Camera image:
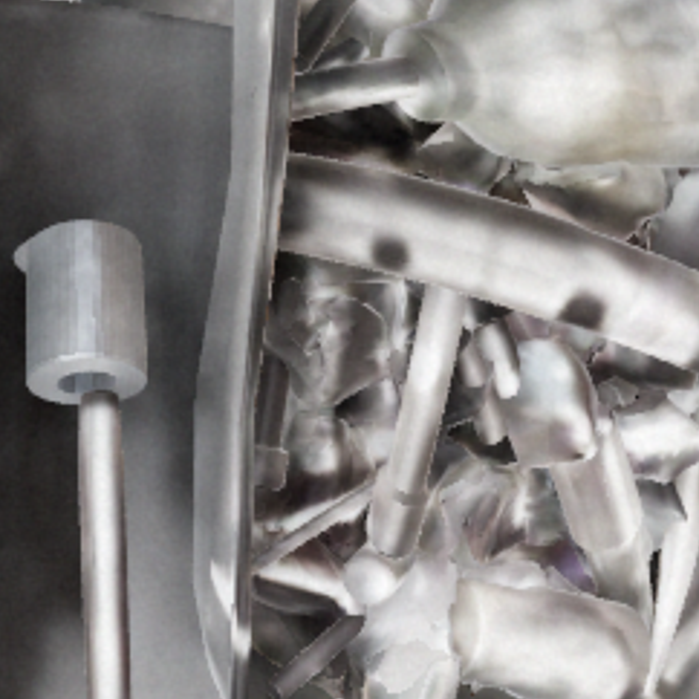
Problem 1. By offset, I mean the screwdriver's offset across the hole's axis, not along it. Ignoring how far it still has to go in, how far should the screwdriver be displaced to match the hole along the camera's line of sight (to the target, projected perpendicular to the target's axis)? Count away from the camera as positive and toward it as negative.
-1.8 mm

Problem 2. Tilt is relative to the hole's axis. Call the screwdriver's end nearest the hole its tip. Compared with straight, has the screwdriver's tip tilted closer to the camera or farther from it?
Closer to the camera.

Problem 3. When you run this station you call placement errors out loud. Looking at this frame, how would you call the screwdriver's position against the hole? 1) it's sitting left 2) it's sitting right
2
